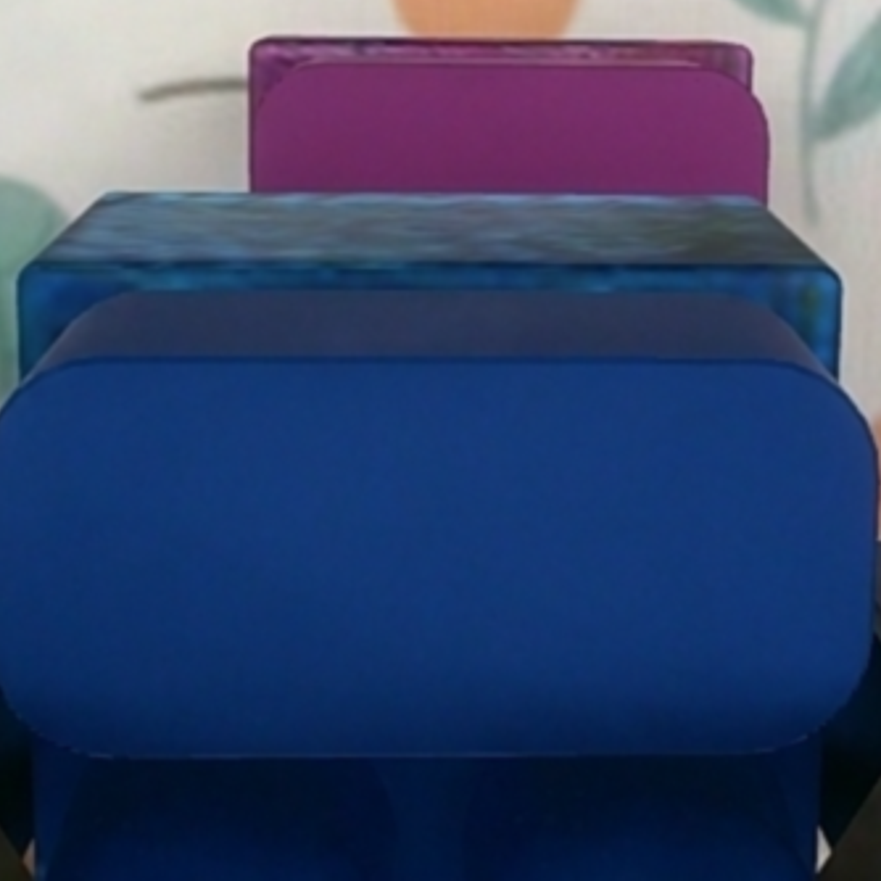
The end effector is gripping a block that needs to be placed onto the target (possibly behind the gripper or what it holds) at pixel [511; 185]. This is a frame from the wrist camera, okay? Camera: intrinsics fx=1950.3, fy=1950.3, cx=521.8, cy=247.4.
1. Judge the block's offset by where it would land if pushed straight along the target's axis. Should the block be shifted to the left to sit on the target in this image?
No
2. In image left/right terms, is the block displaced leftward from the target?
Yes
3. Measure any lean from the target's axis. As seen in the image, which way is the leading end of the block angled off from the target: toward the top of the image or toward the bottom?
top
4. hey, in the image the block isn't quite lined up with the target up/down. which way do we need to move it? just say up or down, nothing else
up
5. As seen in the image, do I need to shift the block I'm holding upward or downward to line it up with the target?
upward
